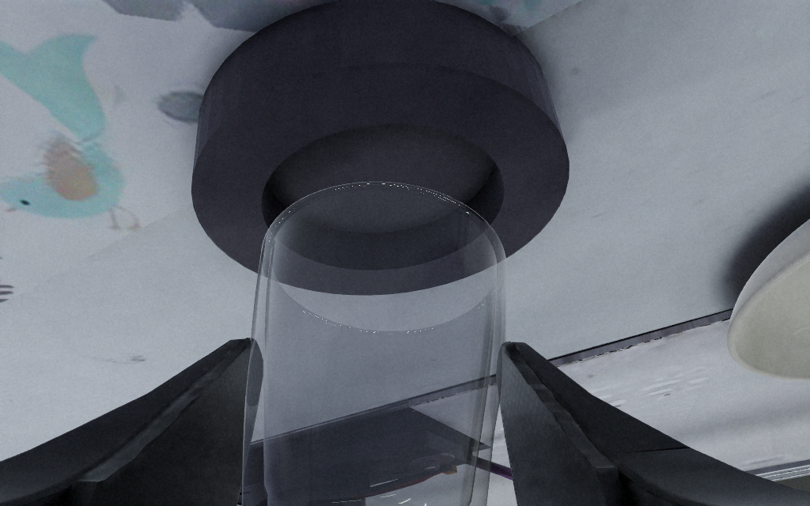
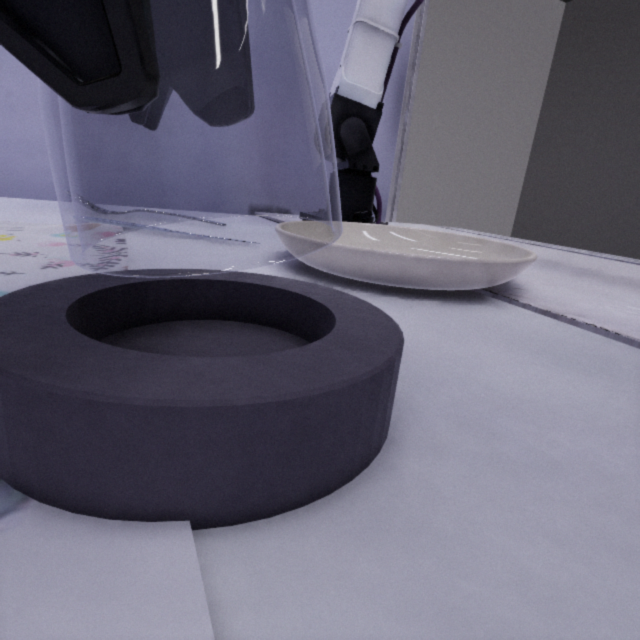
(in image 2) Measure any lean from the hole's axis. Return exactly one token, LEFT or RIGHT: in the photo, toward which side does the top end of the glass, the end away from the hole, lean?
LEFT
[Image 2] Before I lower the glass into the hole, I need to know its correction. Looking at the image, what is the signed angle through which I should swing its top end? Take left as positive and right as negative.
-9.8°
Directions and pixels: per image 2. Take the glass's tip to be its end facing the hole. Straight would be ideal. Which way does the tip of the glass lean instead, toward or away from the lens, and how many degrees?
Away from the lens, 4.3°
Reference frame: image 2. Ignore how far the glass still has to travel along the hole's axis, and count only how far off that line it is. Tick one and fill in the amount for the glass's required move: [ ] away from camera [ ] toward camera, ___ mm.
Away from camera, 2 mm
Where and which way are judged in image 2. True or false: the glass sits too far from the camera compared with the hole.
False
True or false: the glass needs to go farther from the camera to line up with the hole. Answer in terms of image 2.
True
